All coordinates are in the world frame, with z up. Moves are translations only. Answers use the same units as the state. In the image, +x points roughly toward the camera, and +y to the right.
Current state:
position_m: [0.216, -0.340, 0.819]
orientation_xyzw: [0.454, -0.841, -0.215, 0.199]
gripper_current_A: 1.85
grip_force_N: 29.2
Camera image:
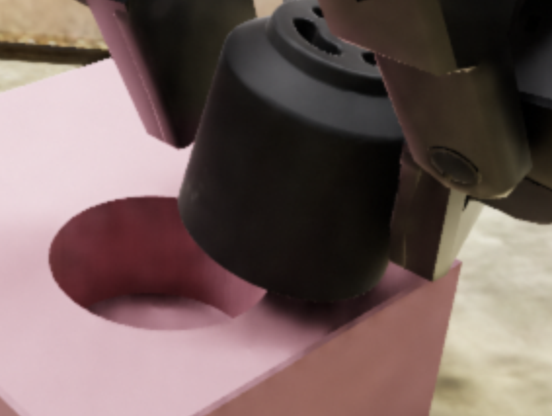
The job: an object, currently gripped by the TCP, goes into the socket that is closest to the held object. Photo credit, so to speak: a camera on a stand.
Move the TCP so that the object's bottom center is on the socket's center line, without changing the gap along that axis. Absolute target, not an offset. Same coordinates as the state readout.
[0.218, -0.357, 0.819]
